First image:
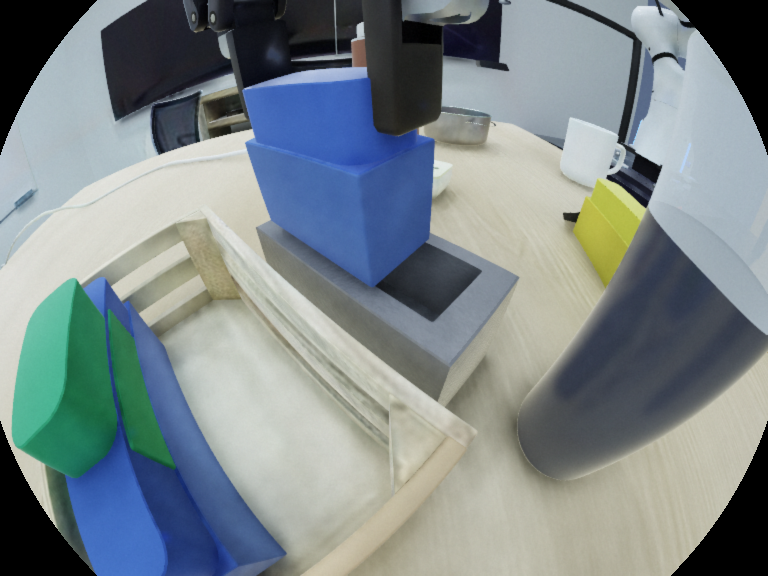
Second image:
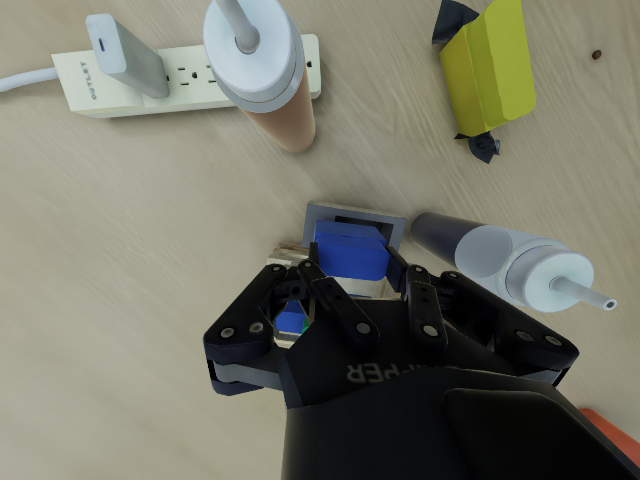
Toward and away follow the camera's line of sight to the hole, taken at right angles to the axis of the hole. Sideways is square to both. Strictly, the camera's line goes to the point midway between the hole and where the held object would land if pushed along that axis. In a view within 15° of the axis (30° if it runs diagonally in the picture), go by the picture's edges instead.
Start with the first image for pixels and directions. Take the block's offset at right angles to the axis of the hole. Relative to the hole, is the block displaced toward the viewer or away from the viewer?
Away from the viewer

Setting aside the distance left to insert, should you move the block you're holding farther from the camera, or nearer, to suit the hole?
Nearer

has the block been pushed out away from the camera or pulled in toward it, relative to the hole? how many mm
pushed out away from the camera, 12 mm

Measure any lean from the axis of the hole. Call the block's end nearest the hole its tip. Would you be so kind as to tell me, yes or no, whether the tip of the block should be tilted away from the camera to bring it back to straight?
No

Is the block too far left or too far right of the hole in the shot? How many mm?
Left, 17 mm

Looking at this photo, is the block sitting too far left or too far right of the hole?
It's sitting too far left.

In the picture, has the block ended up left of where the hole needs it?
Yes

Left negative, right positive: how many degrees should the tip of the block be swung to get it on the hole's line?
-3°

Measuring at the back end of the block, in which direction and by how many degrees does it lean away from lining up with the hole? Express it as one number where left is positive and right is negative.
+3°
